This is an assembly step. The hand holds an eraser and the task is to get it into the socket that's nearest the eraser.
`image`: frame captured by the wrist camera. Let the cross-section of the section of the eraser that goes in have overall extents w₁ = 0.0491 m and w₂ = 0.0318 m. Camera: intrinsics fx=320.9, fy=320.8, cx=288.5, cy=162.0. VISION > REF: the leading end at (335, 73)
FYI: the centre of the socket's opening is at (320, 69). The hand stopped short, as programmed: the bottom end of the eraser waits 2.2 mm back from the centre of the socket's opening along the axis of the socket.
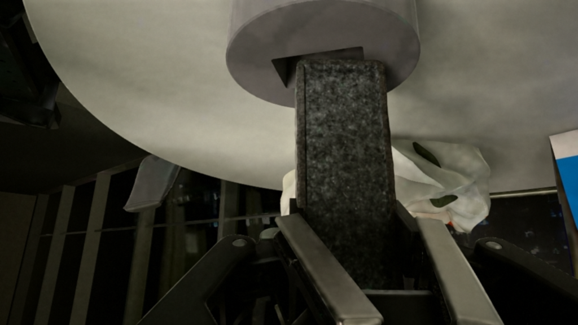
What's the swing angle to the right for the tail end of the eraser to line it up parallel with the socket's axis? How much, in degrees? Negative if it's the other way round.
-1.0

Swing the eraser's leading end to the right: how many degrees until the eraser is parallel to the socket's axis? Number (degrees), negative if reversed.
1.0

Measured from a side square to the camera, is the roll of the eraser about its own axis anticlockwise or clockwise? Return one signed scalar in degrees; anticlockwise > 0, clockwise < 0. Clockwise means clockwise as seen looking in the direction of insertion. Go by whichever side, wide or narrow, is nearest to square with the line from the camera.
-10.2

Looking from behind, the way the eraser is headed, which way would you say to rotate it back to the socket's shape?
Counterclockwise.

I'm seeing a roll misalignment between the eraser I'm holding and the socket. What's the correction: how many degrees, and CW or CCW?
16.0° CCW

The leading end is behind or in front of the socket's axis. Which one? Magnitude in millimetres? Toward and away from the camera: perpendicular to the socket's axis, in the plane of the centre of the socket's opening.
1 mm behind
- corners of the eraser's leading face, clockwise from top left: (299, 57), (381, 58), (367, 86), (296, 86)
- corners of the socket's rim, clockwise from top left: (269, 59), (363, 45), (365, 79), (286, 88)
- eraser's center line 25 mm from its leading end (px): (337, 111)
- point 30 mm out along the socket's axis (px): (320, 115)
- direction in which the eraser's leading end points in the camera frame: [0.00, -0.96, 0.28]
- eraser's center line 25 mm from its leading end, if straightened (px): (336, 111)
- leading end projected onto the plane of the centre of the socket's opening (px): (335, 70)
